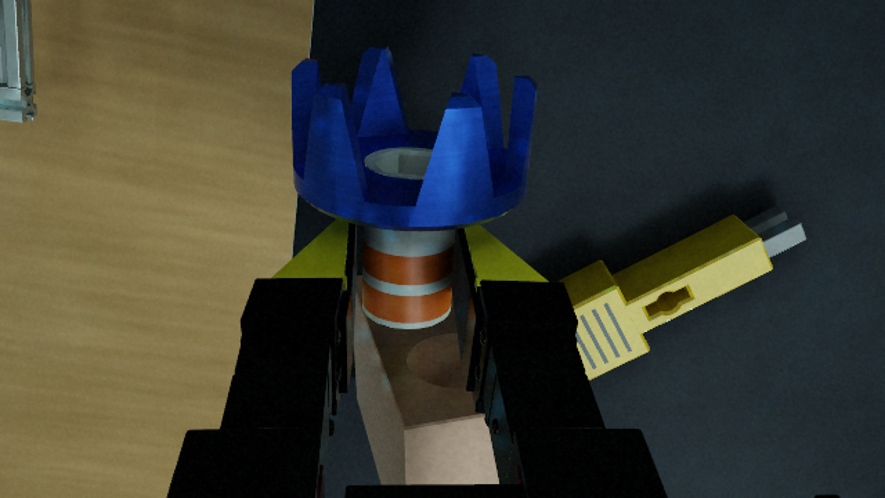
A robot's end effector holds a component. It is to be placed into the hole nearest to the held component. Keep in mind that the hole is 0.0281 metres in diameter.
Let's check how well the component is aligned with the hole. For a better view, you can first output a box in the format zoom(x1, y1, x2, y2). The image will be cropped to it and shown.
zoom(220, 0, 700, 480)
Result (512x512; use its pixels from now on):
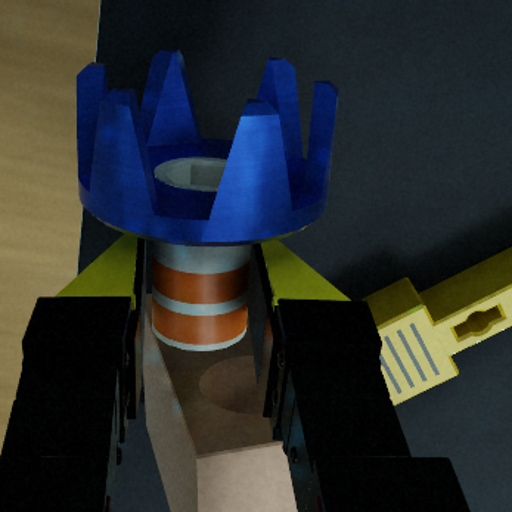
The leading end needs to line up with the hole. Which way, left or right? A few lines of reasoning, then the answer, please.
Leading end at (199, 327), hole at (253, 383)
Gap along the axis ≈ 15.9 mm
Pushed straight in, it lands at (200, 380)
Its miss has a component of 52.7 px left
Scale that way ≈ 3.82 px/mm
Offset = 52.7 / 3.82 = 13.8 mm
Final answer: right
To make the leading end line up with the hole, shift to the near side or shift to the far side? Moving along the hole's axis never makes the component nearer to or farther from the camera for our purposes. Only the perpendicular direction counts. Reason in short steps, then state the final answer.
Leading end at (199, 327), hole at (253, 383)
Gap along the axis ≈ 15.9 mm
Pushed straight in, it lands at (200, 380)
Its miss has a component of 3.2 px to the far side
Scale that way ≈ 2.05 px/mm
Offset = 3.2 / 2.05 = 1.6 mm
Final answer: near side
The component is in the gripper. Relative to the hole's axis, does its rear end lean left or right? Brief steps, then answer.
Leading end at (199, 327)
50 mm back along its center line: (205, 136)
If it were straight, that would be at (194, 134)
The difference has a component of 11.8 px right
At about 4.37 px/mm, that's 11.8 / 4.37 = 2.7 mm
Its rear end leans asin(2.7 / 50) = 3° that way, so its leading end points left
Final answer: right
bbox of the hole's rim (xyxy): [199, 355, 307, 413]
